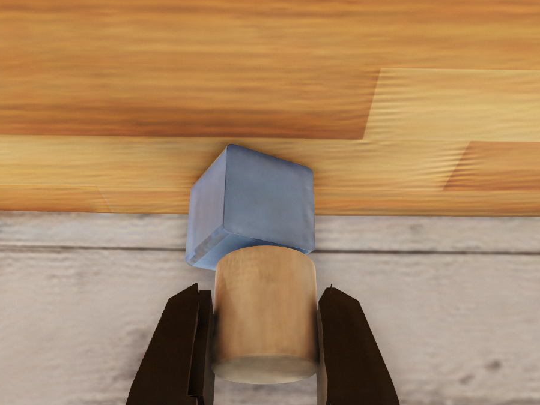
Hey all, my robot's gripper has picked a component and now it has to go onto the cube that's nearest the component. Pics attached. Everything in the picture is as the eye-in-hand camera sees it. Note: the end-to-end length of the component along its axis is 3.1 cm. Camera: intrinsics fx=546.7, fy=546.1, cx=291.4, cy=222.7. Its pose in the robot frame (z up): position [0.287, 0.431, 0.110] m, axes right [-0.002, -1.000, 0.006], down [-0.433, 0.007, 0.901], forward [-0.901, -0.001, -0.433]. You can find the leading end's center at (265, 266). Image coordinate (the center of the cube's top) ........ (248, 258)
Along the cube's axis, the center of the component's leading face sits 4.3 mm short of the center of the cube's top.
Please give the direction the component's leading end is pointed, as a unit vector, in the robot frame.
[-0.08, 0.02, -1.00]
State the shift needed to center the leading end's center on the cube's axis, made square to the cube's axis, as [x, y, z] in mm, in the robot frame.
[-4.1, 5.5, 0.0]
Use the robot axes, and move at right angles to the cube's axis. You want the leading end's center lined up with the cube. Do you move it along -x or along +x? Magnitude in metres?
-x, 0.004 m
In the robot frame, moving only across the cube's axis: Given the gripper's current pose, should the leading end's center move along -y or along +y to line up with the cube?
+y
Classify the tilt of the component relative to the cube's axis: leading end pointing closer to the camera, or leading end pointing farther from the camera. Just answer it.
farther
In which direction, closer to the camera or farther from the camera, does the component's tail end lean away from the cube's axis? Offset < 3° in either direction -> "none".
closer
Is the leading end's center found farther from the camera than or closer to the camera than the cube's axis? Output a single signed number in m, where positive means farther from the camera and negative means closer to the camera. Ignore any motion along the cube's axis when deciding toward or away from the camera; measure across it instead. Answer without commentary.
-0.004
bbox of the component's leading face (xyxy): [215, 243, 314, 286]
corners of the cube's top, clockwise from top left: (185, 265), (223, 231), (315, 252), (268, 281)
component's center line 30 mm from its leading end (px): (265, 369)
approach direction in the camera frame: [-0.01, -0.90, 0.43]
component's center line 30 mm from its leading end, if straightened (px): (264, 371)
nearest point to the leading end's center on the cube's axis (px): (248, 272)
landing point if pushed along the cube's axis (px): (266, 253)
